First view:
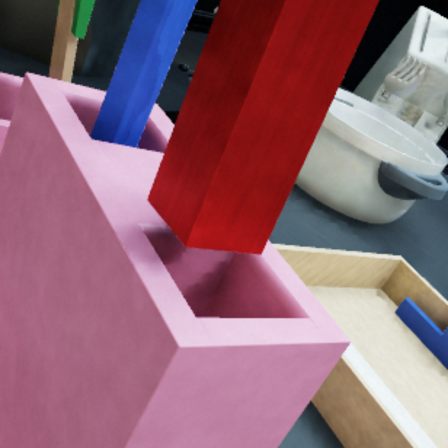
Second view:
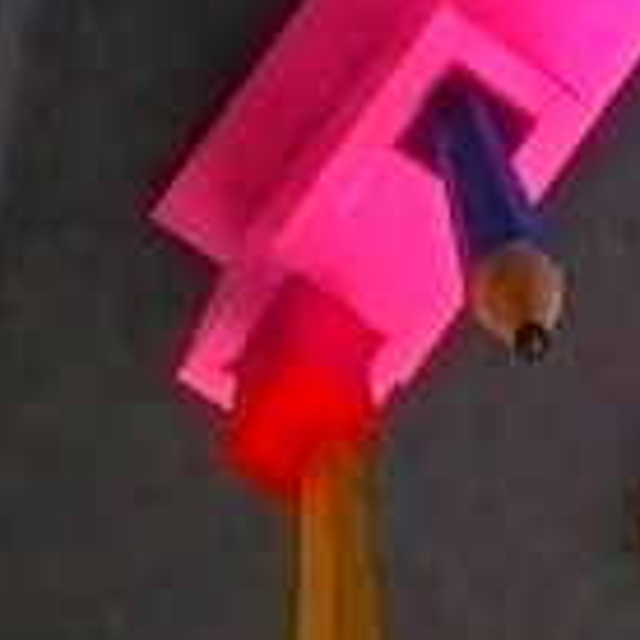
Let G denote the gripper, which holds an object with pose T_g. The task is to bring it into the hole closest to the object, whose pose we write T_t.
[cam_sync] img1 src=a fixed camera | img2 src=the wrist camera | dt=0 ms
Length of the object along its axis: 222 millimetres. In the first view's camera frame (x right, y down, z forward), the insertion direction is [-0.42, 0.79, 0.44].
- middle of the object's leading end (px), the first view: (203, 227)
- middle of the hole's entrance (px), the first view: (223, 270)
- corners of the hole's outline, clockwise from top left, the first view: (141, 224), (244, 235), (306, 316), (197, 315)
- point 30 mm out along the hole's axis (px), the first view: (311, 108)
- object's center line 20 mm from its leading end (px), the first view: (250, 114)
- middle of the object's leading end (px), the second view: (303, 326)
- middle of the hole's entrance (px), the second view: (306, 351)
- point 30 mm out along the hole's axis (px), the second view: (293, 417)
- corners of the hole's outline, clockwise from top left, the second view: (291, 270), (389, 336), (320, 432), (221, 367)
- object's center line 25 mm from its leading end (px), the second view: (302, 365)
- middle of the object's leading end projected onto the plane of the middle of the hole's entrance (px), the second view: (305, 318)
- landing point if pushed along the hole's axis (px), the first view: (192, 249)

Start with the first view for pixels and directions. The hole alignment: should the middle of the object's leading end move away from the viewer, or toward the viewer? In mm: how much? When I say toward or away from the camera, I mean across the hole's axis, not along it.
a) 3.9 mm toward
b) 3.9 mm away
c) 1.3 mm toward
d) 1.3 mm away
c

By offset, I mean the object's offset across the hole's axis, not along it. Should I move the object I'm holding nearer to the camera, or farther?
I should move it nearer.

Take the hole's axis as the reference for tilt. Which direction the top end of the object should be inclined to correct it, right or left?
It should be inclined to the right.

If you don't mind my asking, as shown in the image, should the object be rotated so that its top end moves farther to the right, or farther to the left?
Its top end should move 4° farther to the right.

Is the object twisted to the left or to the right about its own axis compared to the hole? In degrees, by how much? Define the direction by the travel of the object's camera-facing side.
left, 1°

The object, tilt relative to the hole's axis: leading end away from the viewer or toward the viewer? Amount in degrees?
toward, 4°

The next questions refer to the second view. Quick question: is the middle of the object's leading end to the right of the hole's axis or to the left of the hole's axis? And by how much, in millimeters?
left, 1.3 mm

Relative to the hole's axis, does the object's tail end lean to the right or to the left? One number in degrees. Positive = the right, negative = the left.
3

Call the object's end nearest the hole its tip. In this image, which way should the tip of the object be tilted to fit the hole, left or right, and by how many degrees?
Right, 3 degrees
